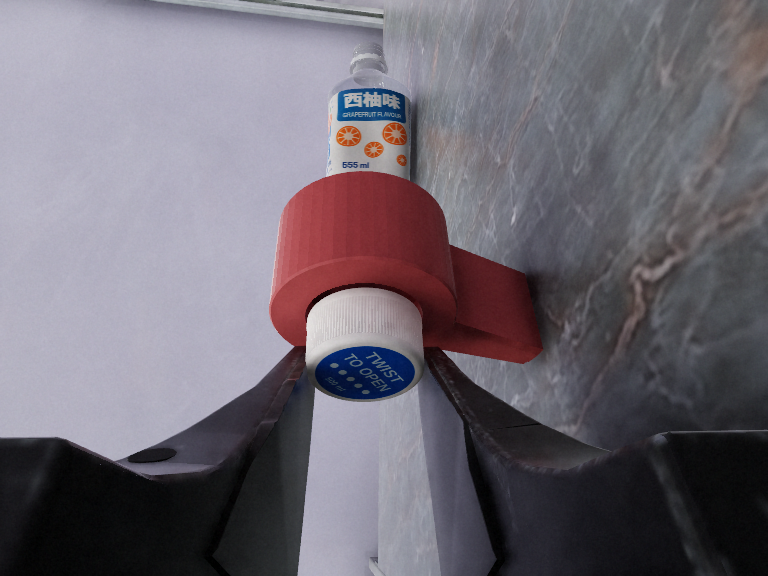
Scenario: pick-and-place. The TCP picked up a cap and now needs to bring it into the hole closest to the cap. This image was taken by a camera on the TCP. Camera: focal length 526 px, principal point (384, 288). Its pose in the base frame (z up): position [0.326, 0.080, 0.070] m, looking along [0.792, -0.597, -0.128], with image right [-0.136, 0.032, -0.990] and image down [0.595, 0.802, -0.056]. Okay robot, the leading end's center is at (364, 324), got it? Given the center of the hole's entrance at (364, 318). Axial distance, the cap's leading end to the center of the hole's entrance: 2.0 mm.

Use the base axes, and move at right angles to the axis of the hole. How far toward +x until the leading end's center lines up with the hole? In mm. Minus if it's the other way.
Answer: 0.1
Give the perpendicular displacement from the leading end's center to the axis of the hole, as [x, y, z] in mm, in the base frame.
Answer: [0.1, 0.0, 0.1]
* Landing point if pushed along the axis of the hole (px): (364, 318)
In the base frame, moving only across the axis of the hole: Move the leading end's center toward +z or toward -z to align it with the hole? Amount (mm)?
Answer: +z, 0.1 mm
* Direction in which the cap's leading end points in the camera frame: [-0.03, -0.76, 0.65]
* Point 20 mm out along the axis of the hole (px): (364, 385)
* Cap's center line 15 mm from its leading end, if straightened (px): (365, 374)
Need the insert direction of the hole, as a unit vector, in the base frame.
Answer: [0.00, -1.00, 0.00]
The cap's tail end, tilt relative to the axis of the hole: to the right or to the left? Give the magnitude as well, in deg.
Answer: 0 degrees
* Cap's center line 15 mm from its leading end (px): (365, 372)
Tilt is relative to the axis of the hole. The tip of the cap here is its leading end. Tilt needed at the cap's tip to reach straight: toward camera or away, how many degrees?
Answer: Toward, 4°
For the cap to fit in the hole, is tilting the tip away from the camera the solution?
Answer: No
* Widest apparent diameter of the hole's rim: 117 px
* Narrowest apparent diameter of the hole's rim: 65 px
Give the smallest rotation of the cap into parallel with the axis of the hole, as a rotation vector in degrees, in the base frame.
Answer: [-1, 0, -4]
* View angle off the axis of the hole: 57 degrees
